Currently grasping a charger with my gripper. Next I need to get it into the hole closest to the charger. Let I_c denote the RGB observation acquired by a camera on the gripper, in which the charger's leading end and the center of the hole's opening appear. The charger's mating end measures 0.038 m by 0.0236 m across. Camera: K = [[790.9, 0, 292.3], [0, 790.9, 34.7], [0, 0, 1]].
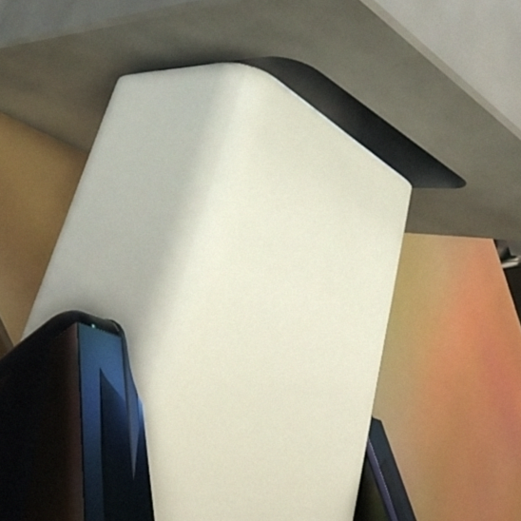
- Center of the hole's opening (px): (317, 132)
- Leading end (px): (274, 132)
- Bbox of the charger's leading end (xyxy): [108, 55, 426, 187]
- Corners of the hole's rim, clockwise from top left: (140, 71), (293, 52), (480, 189), (333, 186)
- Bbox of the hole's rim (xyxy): [140, 52, 480, 189]
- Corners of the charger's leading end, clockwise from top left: (108, 72), (248, 55), (426, 187), (292, 184)
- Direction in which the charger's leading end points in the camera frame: [0.24, -0.87, 0.43]
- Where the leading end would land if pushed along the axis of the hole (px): (277, 122)
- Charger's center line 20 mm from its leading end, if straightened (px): (231, 290)
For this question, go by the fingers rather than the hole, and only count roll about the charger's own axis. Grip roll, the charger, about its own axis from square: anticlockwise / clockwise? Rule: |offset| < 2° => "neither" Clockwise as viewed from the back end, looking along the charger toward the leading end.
neither
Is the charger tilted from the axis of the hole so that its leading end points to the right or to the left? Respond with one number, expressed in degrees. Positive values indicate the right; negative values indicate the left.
0
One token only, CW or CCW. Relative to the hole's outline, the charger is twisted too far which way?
CW
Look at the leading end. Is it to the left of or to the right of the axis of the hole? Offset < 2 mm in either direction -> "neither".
Left
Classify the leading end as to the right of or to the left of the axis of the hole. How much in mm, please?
5.3 mm left
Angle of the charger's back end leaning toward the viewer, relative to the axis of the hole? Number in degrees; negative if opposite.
+1
